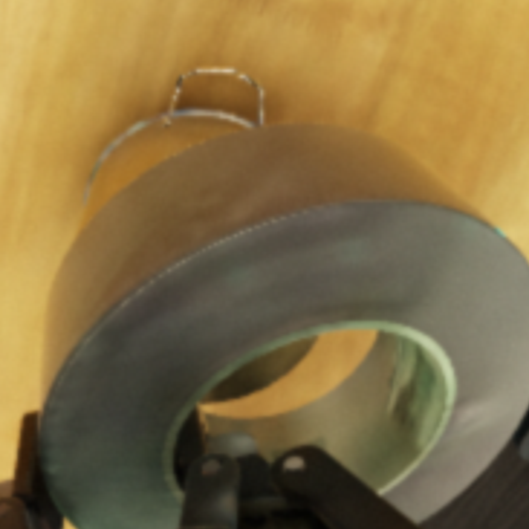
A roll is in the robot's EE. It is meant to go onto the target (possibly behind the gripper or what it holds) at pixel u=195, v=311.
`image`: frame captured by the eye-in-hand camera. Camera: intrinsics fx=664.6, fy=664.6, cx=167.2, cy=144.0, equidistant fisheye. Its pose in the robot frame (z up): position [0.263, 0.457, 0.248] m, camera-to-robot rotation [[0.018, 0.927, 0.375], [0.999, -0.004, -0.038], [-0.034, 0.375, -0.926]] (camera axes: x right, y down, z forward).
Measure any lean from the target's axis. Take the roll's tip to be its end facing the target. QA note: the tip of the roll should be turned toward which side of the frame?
Right

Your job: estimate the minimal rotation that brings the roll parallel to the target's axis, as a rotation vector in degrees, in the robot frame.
[9, -1, 0]

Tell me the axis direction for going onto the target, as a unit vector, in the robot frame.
[0.00, 0.00, -1.00]

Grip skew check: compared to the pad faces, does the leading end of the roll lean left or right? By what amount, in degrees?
0 degrees

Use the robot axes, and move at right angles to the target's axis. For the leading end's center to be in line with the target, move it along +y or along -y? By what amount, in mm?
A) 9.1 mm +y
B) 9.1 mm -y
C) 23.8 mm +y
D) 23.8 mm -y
D
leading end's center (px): (272, 333)
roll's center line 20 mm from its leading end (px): (289, 375)
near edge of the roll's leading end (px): (262, 123)
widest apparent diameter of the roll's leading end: 443 px
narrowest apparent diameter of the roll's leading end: 337 px
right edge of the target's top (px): (329, 299)
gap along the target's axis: 16.2 mm
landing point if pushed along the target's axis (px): (267, 303)
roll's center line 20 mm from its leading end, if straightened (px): (278, 376)
